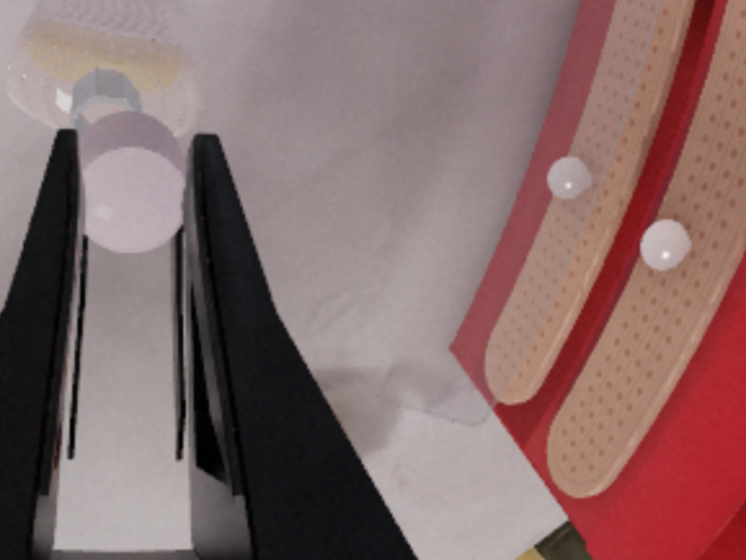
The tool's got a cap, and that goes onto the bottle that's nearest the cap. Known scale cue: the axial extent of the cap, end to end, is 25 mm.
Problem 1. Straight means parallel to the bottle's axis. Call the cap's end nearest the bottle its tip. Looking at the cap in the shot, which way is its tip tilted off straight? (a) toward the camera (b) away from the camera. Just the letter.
b

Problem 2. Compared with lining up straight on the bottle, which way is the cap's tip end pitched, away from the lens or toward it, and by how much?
Away from the lens, 8°

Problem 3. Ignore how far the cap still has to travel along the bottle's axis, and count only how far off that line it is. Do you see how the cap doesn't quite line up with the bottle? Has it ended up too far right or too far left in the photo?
It's ended up too far right.

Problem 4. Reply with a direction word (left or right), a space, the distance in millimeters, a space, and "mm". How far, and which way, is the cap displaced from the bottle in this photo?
right 4.5 mm

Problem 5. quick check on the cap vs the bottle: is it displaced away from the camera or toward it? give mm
away from the camera, 2.2 mm

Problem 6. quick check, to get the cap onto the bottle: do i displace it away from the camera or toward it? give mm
toward the camera, 2.2 mm
